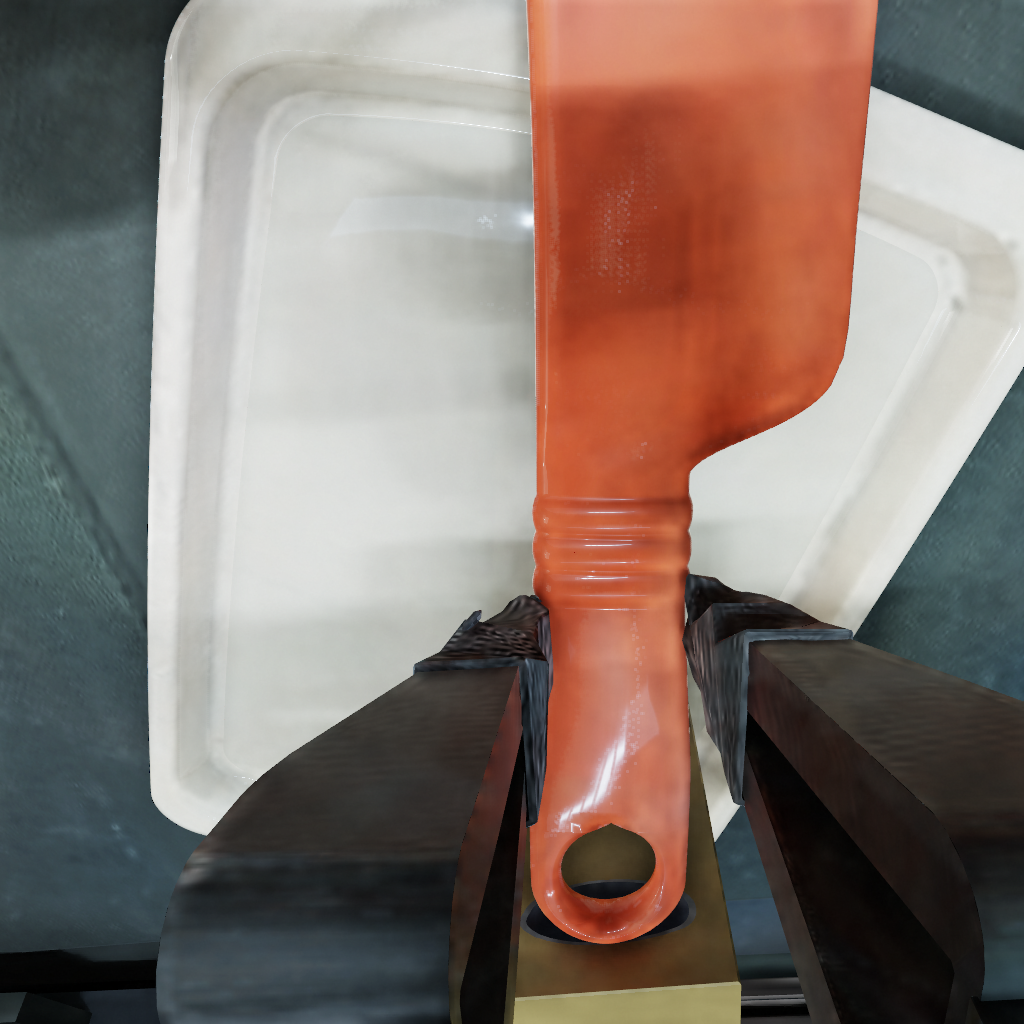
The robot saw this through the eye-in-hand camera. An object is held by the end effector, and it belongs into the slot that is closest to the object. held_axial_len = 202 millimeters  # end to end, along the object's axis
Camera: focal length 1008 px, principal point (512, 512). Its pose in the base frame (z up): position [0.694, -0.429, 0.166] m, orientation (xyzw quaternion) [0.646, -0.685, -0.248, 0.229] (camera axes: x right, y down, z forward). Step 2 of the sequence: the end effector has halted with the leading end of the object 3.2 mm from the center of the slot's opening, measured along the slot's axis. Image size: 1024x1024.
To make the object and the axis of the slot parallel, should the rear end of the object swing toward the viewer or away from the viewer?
Toward
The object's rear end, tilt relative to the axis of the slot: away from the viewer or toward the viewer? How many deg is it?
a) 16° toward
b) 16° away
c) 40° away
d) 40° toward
b
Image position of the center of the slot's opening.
(606, 911)
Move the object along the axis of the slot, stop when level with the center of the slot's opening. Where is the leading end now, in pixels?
(605, 941)
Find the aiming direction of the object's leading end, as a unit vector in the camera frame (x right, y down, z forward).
[-0.01, 0.92, 0.38]
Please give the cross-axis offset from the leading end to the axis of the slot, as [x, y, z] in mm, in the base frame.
[0.0, -0.6, -5.5]
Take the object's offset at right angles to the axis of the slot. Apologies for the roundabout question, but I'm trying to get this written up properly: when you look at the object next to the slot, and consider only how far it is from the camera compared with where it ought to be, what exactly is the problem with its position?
It's too close to the camera
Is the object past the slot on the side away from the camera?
No
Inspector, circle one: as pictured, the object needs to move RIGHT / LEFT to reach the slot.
Right
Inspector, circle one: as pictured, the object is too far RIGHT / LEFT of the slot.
Left
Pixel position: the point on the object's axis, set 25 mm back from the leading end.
(610, 811)
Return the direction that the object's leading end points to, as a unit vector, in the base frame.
[-0.96, 0.06, 0.29]
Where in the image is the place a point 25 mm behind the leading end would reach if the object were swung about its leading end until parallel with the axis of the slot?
(591, 849)
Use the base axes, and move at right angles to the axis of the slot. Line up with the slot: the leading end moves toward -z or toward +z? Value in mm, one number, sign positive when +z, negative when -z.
-5.5
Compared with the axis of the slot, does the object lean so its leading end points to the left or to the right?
Left
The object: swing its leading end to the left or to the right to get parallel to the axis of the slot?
Right
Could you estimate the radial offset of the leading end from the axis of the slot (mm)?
5.5 mm
